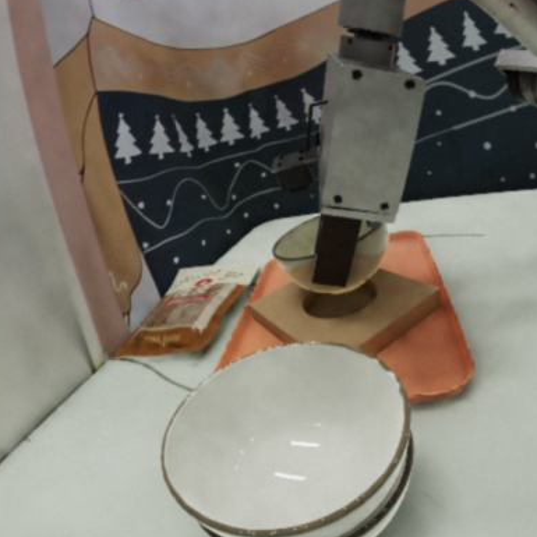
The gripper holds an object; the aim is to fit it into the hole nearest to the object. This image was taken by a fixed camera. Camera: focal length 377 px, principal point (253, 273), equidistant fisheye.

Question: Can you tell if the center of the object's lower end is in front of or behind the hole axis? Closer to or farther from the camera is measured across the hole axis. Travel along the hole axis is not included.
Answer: Behind
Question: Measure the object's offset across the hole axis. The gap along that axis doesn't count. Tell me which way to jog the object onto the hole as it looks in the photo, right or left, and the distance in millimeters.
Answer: Left, 10 millimeters
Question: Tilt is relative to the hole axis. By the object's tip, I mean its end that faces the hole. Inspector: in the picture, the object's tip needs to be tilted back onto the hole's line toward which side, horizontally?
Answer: Left
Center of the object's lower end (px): (346, 281)
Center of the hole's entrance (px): (339, 296)
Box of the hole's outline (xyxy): [302, 277, 377, 318]
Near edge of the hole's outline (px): (343, 316)
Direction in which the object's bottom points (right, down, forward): [0.40, 0.85, 0.34]
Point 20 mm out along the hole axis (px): (335, 278)
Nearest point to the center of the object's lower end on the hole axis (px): (337, 289)
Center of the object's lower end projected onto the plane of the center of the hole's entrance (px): (347, 287)
